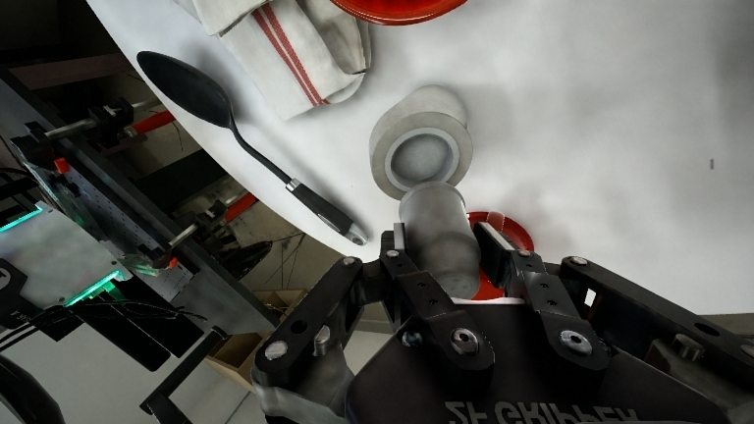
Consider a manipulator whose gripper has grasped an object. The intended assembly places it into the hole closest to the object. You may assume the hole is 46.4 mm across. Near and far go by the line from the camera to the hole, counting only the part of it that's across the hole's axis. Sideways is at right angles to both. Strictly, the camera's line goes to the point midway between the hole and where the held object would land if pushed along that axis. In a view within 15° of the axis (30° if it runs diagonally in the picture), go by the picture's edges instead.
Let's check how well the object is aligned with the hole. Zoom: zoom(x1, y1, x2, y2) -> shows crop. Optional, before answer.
zoom(300, 40, 570, 310)
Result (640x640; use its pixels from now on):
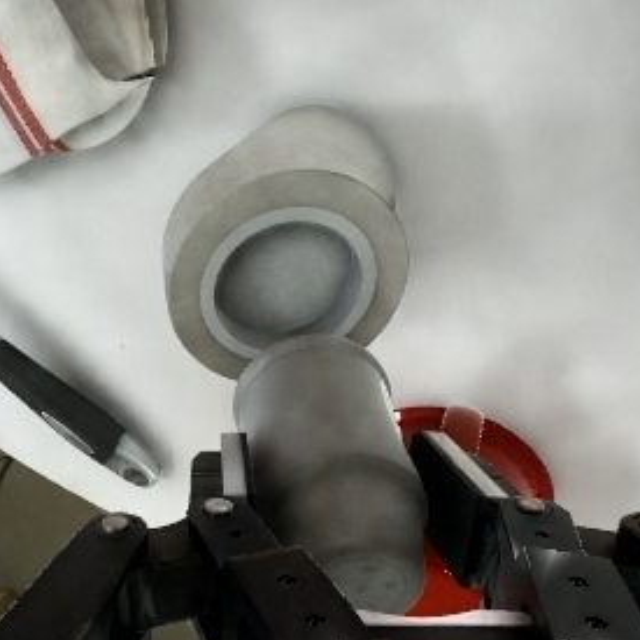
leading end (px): (310,400)
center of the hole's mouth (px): (287,291)
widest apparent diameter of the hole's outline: 153 px
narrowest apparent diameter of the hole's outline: 124 px
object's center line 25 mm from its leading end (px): (322,452)
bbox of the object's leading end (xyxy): [233, 332, 389, 460]
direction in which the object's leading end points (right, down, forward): [0.04, -0.55, 0.83]
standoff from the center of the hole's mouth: 30 mm
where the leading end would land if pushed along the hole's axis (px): (288,343)
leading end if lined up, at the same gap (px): (310,347)

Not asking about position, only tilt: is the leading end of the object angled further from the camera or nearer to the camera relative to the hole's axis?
further

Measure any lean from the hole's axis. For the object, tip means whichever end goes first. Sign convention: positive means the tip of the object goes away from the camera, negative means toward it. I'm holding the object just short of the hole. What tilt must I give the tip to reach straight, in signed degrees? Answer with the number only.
-10

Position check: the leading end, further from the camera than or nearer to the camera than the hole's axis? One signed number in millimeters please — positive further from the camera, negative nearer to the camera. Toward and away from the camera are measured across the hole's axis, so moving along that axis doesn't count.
19

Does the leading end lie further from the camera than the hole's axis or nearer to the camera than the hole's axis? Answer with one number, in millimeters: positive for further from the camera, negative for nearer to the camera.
19

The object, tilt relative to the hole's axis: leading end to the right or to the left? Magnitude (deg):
3 degrees right

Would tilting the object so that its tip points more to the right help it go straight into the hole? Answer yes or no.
no
